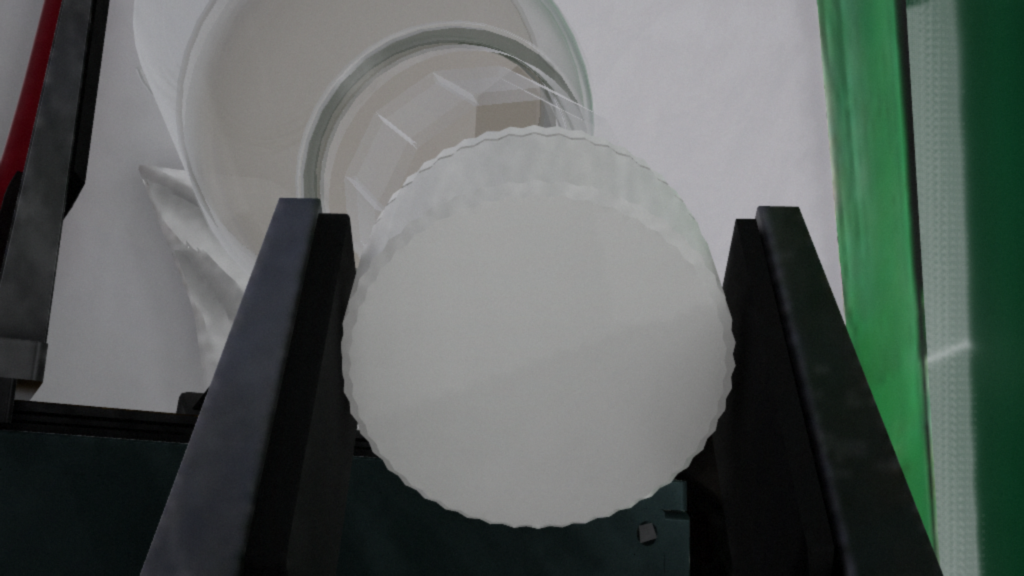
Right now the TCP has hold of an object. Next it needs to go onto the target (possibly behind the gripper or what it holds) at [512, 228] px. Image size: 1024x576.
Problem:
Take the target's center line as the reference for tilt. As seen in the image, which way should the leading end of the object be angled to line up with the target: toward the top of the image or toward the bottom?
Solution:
bottom

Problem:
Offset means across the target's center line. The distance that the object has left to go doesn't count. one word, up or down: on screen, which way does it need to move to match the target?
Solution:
up

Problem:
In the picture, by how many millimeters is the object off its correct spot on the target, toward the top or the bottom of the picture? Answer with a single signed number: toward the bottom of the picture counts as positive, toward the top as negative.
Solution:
+4.8 mm

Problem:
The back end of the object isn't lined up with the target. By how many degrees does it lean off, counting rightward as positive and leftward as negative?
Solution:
-21°
